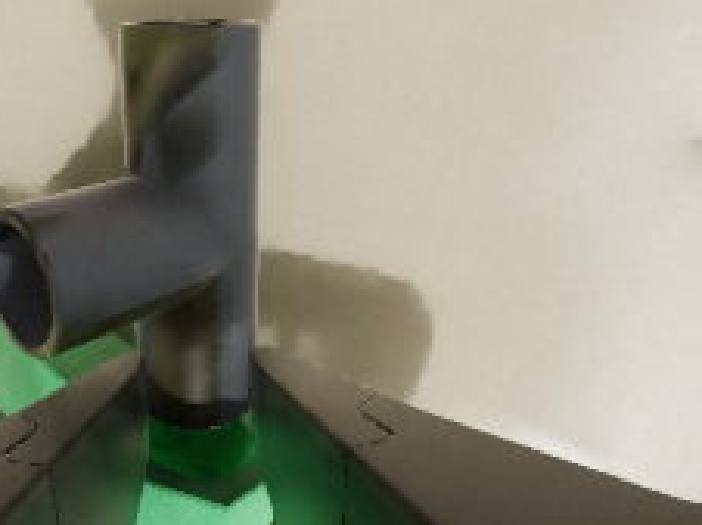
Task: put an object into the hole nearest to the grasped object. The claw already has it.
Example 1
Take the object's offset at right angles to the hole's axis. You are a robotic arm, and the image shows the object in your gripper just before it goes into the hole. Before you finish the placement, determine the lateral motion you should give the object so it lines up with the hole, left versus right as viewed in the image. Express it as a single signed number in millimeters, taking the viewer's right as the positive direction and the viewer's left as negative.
+1 mm
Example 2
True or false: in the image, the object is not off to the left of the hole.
False
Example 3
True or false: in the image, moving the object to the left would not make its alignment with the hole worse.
False
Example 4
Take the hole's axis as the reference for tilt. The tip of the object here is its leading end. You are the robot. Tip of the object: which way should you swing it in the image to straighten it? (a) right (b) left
b
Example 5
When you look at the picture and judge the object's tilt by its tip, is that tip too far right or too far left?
The tip is too far right.
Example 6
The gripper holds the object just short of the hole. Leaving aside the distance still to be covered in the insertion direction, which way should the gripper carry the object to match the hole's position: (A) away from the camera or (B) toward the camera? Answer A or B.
B
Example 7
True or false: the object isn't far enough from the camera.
False
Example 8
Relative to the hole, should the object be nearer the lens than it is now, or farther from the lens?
Nearer
